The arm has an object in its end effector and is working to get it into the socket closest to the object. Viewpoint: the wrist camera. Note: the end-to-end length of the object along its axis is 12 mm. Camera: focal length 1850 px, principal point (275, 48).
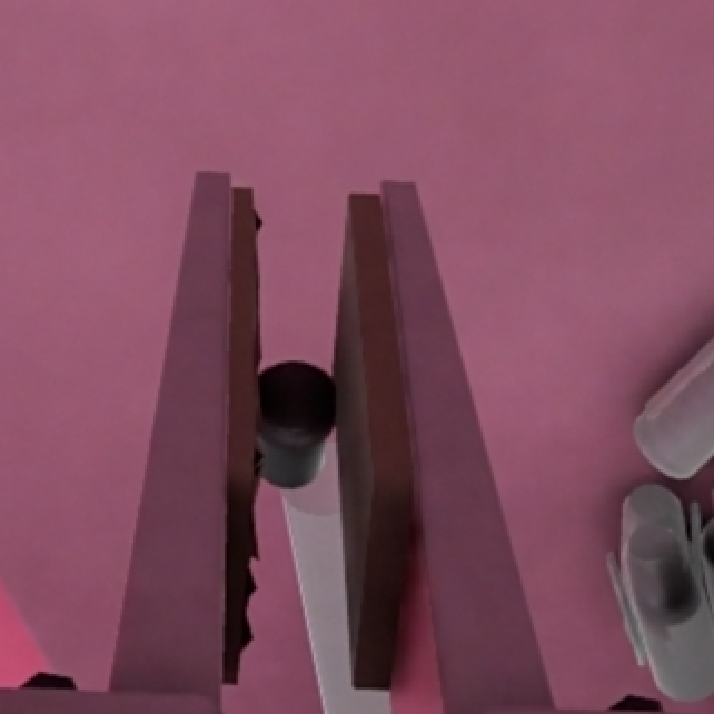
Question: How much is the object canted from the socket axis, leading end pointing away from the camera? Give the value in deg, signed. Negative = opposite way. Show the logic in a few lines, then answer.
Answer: If it were straight, the object would be seen about 43° from end-on
It's seen about 30° from end-on
Its rear end leans 43 - 30 = 13° towards the camera, so its leading end points away from the camera
Answer: +13
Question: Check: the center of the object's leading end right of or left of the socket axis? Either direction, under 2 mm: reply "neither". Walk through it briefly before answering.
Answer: Leading end at (288, 457), socket at (327, 478)
Gap along the axis ≈ 3.0 mm
Pushed straight in, it lands at (292, 478)
Its miss has a component of 33.9 px left
Scale that way ≈ 9.98 px/mm
Offset = 33.9 / 9.98 = 3.4 mm
Answer: Left
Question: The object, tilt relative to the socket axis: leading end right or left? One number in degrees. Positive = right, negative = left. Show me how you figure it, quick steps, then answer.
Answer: Leading end at (288, 457)
10 mm back along its center line: (293, 403)
If it were straight, that would be at (275, 386)
The difference has a component of 15.3 px right
At about 10.43 px/mm, that's 15.3 / 10.43 = 1.5 mm
Its rear end leans asin(1.5 / 10) = 9° that way, so its leading end points left
Answer: -9
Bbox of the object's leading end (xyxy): [253, 426, 324, 489]
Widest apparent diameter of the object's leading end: 71 px
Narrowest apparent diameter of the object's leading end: 63 px
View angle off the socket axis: 42°
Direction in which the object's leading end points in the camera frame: [-0.04, 0.68, 0.74]
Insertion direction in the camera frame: [0.13, 0.81, 0.57]
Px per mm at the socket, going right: 10.0
